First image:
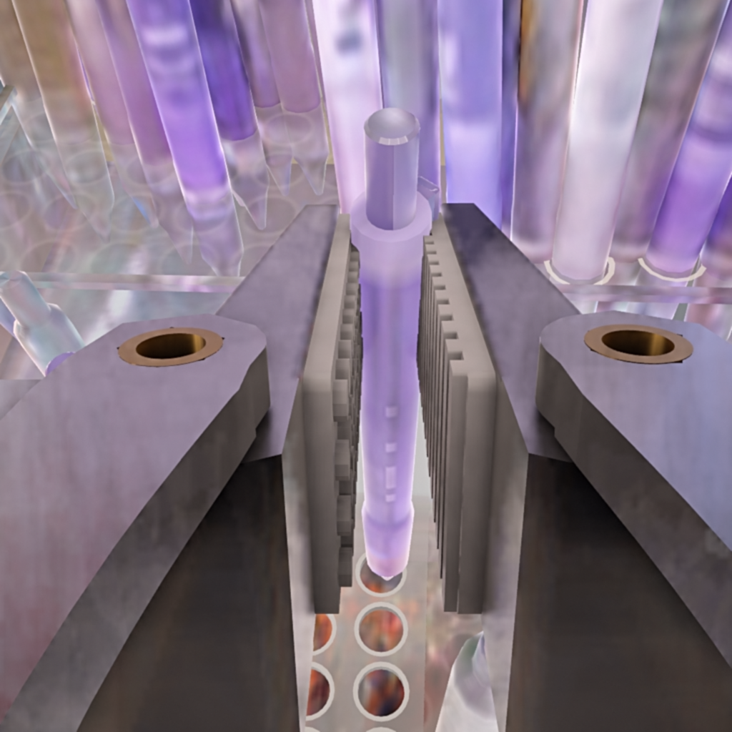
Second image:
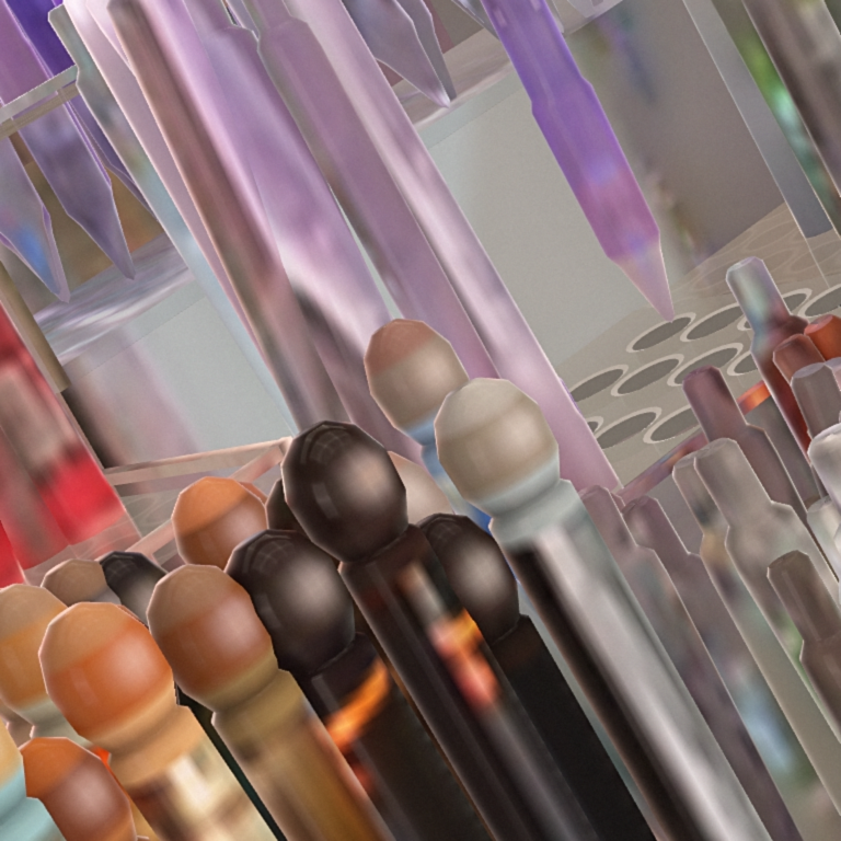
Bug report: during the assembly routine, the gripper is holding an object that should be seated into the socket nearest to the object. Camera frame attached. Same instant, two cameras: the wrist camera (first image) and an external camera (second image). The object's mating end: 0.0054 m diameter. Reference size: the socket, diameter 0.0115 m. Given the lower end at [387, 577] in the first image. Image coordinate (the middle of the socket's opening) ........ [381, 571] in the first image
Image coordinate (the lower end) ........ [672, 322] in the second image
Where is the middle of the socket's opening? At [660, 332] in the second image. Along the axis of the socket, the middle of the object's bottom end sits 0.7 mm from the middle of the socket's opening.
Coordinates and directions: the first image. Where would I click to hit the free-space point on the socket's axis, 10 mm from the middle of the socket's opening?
[380, 557]
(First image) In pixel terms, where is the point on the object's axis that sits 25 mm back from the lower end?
[387, 543]
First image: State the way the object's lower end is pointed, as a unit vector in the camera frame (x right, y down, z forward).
[0.02, 0.56, 0.83]
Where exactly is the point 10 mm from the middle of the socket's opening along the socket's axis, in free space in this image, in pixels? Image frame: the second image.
[634, 282]
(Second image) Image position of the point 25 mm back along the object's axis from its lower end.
[609, 196]
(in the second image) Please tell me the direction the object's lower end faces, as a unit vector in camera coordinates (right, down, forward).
[0.45, 0.86, 0.23]
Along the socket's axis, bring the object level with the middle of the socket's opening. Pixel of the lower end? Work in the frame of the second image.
[673, 326]
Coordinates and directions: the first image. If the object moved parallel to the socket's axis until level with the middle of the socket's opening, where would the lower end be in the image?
[387, 578]
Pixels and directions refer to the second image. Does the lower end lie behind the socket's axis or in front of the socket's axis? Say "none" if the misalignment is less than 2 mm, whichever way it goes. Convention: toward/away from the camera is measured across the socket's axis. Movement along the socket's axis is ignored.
none
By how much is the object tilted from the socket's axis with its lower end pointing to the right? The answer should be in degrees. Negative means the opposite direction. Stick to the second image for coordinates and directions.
-1
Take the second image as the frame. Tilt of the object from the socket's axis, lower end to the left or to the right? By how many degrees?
Left, 1°
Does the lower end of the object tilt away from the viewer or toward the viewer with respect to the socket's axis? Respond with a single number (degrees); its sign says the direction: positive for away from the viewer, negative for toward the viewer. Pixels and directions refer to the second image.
1
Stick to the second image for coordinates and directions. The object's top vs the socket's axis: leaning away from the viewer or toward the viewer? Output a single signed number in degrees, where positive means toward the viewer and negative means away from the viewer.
1
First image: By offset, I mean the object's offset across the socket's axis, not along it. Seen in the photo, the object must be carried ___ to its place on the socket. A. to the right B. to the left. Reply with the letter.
B
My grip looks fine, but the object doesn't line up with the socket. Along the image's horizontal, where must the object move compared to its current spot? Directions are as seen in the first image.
To the left of it.
